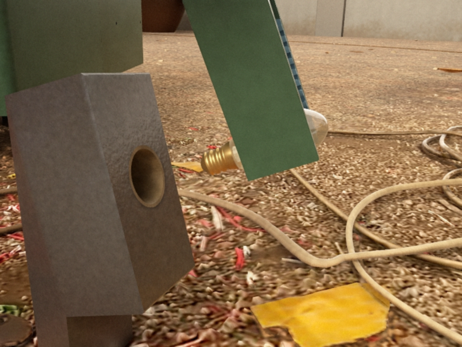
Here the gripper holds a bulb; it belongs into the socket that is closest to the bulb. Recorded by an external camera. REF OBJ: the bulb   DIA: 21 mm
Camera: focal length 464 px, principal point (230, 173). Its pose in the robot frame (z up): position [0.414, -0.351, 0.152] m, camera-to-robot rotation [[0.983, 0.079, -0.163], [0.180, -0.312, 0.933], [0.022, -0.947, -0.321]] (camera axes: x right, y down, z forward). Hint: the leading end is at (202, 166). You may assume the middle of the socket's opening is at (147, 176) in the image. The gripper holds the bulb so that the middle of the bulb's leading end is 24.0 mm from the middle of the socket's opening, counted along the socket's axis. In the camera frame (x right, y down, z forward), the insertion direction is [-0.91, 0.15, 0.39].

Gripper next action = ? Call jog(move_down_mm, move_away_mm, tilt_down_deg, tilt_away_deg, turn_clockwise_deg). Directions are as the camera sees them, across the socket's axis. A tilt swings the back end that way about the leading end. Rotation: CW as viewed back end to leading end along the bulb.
jog(0.3, -0.1, 9, -7, 0)

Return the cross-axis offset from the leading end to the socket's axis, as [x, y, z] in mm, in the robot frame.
[0.0, -0.1, -0.2]

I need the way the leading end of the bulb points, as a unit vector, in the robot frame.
[-0.92, -0.01, -0.40]

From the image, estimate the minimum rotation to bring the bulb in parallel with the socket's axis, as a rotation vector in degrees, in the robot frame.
[4, 6, -9]
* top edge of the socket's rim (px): (143, 148)
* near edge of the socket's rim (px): (131, 178)
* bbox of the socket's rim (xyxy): [131, 148, 163, 203]
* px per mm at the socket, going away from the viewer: 1.4
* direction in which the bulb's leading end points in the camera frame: [-0.91, 0.31, 0.27]
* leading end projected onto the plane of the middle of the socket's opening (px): (147, 175)
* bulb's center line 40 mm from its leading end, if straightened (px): (307, 147)
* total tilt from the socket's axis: 11 deg
